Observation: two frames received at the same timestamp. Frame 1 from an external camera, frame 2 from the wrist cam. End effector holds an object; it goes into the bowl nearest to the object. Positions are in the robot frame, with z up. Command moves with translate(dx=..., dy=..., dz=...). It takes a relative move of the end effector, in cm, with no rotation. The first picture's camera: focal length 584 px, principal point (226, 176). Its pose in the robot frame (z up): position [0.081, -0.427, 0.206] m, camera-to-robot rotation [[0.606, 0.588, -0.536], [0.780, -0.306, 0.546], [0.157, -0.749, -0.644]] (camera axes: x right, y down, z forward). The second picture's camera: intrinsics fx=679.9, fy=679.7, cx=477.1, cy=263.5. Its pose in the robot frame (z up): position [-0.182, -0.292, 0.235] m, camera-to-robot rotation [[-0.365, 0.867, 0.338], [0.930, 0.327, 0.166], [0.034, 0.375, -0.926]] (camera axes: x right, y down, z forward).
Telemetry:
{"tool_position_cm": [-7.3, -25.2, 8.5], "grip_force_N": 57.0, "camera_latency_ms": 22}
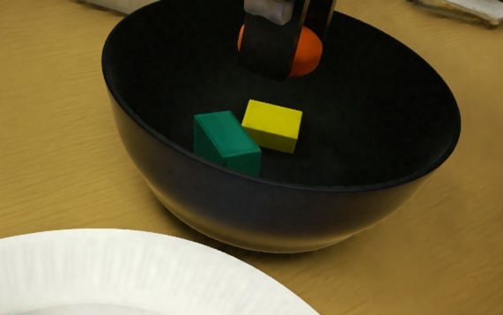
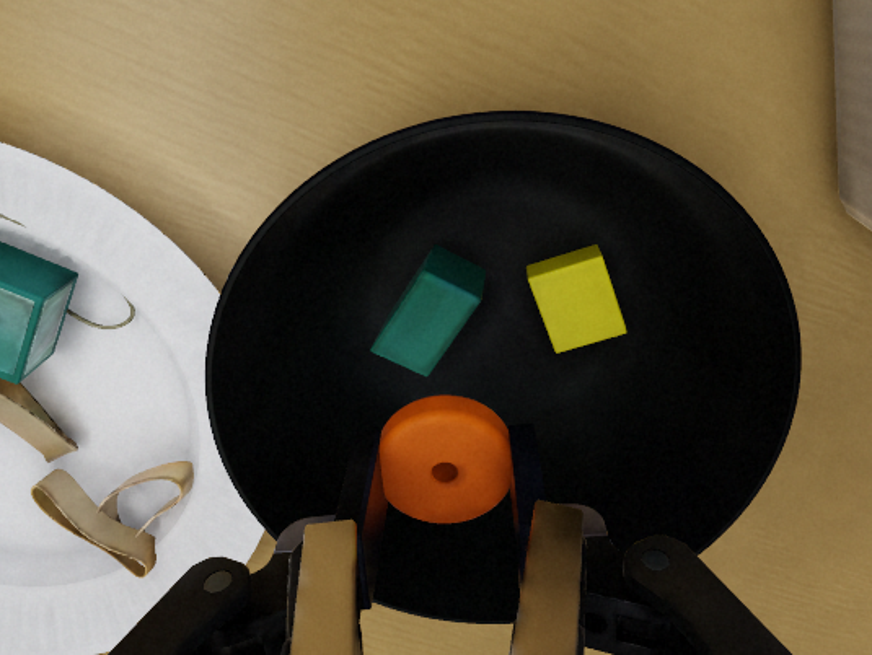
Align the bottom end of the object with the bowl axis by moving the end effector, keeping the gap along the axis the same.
translate(dx=-0.8, dy=1.6, dz=0.0)
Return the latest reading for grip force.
57.0 N
